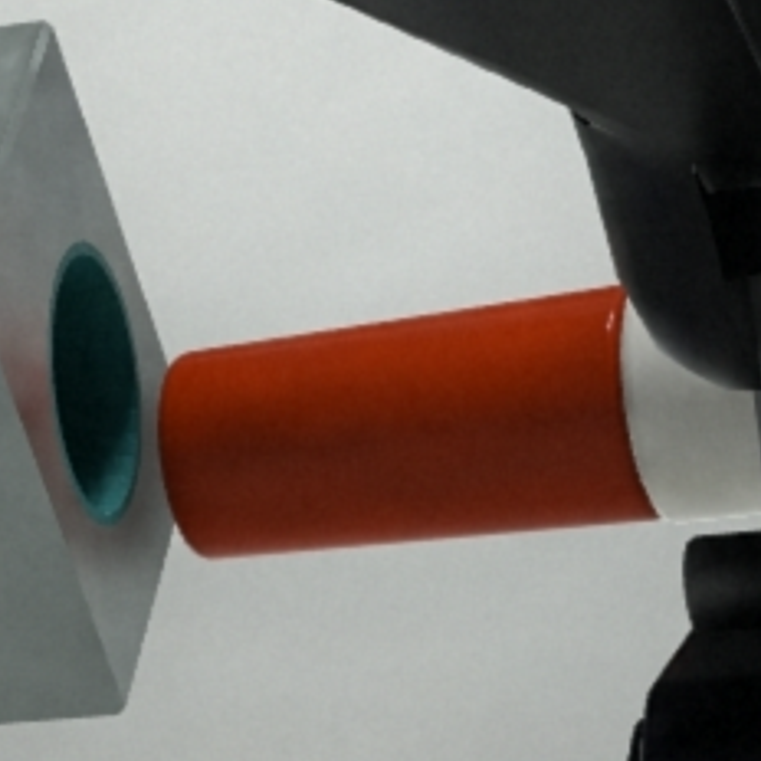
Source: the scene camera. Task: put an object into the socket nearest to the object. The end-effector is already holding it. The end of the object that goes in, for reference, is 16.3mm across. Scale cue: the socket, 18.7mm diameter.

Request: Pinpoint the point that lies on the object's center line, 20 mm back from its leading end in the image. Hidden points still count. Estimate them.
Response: (451,425)

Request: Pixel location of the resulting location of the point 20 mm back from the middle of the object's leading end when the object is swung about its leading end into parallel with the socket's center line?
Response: (455,431)

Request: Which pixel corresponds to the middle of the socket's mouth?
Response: (96,383)

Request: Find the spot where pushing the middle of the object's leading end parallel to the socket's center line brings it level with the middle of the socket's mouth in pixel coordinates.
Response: (147,461)

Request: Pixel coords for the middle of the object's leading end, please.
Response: (191,456)

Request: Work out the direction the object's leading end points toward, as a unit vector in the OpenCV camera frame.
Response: [-0.92, 0.13, 0.36]

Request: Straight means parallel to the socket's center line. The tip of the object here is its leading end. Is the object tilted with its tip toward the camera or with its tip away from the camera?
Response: It's tilted 2° with its tip away from the camera.

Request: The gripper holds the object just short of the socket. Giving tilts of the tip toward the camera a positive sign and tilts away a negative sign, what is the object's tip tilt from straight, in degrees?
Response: -2°

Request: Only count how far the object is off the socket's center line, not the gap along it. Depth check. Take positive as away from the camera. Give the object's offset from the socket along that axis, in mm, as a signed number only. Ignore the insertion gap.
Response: +10.1

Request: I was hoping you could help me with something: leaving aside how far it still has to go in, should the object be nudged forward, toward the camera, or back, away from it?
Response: forward

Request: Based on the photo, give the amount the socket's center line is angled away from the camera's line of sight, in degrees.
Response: 72
